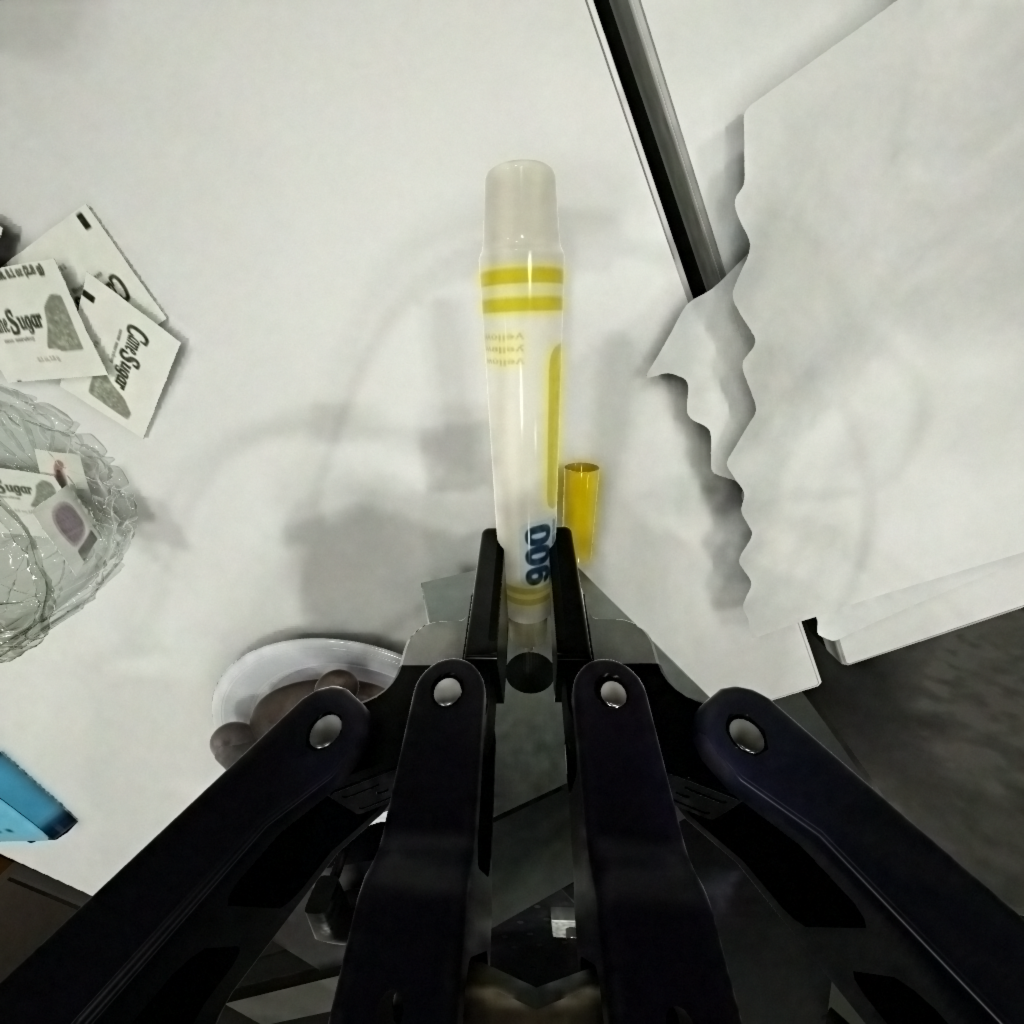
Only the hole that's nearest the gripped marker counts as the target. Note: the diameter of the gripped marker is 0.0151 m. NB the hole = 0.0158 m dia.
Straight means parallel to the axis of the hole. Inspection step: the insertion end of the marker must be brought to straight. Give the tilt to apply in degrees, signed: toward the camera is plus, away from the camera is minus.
5°
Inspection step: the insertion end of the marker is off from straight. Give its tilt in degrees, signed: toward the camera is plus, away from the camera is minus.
-5°
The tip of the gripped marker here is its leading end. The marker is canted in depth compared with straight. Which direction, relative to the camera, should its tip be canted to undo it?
Toward the camera
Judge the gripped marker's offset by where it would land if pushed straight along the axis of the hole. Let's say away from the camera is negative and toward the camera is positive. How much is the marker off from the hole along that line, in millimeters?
-2.2 mm
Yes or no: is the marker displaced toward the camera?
No
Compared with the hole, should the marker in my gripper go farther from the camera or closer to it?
It should go closer to the camera.
